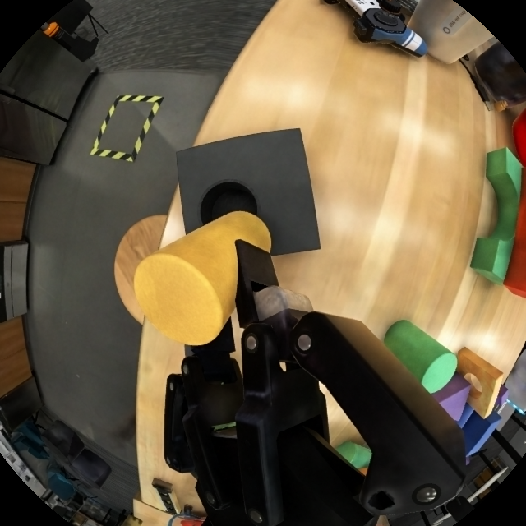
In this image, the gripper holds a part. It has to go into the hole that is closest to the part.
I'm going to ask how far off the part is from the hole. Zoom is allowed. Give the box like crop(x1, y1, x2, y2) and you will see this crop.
crop(100, 110, 330, 340)
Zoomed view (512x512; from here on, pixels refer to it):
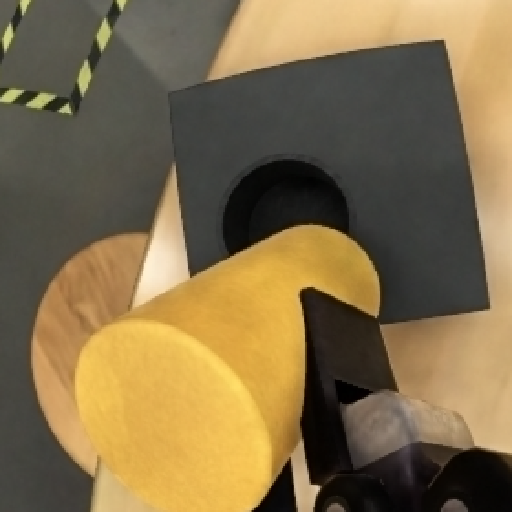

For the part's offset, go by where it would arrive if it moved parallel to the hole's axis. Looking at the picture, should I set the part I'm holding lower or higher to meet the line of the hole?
higher

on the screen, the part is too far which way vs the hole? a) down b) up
a

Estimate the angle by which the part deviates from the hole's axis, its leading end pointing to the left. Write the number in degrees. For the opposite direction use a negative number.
-11

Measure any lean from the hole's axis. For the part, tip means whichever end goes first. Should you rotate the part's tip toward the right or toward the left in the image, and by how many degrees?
Toward the left, 11°

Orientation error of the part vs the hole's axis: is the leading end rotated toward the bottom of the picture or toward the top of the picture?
up

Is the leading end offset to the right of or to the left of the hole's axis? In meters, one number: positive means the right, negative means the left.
0.0104

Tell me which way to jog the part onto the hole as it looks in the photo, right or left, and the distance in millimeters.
Left, 10.4 millimeters

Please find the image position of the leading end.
(314, 290)

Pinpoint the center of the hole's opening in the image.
(284, 223)

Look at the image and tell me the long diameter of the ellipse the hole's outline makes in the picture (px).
130

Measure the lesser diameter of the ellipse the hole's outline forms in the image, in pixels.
124

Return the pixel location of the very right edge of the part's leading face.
(381, 294)

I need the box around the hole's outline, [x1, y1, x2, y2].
[222, 159, 349, 287]

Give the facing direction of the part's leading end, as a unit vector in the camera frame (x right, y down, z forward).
[0.24, -0.38, 0.89]

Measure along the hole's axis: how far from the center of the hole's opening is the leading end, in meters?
Can't tell exactly from nearly end-on: probably 0.0010 to 0.0170 m. A look from the side would help.

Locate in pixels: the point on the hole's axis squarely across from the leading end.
(278, 220)

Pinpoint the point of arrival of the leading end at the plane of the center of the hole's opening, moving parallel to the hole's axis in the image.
(318, 289)
